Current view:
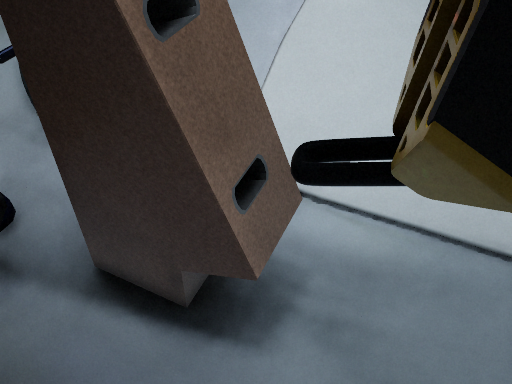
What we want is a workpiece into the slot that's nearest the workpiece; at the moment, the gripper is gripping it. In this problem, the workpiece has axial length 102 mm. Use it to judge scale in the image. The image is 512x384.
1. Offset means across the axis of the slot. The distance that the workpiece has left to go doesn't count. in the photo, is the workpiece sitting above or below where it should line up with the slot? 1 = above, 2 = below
1

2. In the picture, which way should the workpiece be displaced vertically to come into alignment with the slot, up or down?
Down

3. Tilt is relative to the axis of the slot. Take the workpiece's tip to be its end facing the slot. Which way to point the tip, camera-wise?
Away from the camera.

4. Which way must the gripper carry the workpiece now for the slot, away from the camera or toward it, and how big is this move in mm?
Away from the camera, 1 mm.
